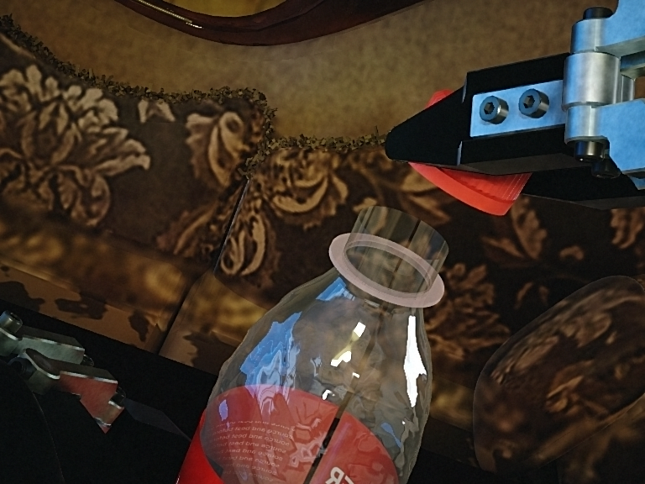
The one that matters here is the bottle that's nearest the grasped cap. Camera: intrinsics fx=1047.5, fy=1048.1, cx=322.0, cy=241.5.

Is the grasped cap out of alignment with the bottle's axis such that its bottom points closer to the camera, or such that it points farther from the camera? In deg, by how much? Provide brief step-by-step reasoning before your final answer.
Bottom at [453, 180]
10 mm back along its center line: [474, 145]
If it were straight, that would be at [469, 144]
The difference has a component of 1.7 px farther from the camera
At about 1.28 px/mm, that's 1.7 / 1.28 = 1.3 mm
Its upper end leans asin(1.3 / 10) = 7° that way, so its bottom points closer to the camera
=> 7° closer
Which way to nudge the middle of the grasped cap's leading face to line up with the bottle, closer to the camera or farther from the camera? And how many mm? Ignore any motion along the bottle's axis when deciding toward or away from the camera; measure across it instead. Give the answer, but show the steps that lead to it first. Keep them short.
Bottom at [453, 180], bottle at [388, 265]
Gap along the axis ≈ 31.0 mm
Pushed straight on, it lands at [405, 282]
Its miss has a component of 7.5 px closer to the camera
Scale that way ≈ 1.67 px/mm
Offset = 7.5 / 1.67 = 4.5 mm
=> 4.5 mm farther
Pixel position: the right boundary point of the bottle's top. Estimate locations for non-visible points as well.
[444, 292]
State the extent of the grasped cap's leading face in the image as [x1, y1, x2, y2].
[400, 146, 506, 215]
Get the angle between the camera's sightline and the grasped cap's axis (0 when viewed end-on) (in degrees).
78
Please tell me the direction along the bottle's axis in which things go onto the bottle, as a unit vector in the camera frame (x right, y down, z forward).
[-0.35, 0.83, 0.44]
